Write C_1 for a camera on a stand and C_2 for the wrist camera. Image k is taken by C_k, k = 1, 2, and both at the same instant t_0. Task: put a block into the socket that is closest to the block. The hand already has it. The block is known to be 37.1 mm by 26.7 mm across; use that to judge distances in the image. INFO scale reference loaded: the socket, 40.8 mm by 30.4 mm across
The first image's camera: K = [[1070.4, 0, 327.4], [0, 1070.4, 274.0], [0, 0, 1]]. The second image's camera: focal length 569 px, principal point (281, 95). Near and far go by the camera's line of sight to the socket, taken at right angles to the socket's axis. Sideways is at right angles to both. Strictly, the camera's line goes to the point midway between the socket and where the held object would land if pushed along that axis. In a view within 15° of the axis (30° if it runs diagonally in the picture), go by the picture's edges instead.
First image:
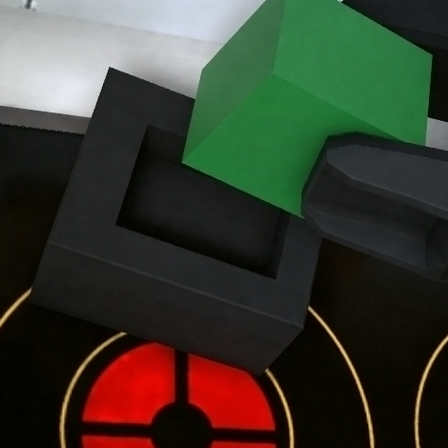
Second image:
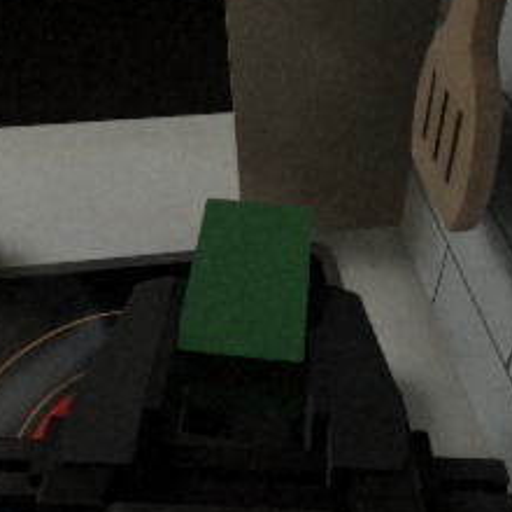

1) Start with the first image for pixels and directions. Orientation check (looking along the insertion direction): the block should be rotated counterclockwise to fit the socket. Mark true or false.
False
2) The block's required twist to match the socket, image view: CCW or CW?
CW
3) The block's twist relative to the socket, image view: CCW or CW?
CCW
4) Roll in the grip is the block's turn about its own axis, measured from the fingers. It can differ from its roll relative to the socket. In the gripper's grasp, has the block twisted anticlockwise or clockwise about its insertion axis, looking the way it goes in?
Clockwise
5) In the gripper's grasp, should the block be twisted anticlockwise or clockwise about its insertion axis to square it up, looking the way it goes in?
Anticlockwise
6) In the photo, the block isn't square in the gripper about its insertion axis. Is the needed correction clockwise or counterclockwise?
Counterclockwise
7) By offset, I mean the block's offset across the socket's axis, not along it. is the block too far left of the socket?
no
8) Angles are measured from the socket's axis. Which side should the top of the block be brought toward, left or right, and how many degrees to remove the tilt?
Left, 11.5°
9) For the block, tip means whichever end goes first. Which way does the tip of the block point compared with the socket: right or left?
Left
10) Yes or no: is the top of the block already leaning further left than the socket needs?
no
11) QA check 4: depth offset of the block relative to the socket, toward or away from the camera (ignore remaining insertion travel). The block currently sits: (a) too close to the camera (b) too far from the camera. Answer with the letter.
b
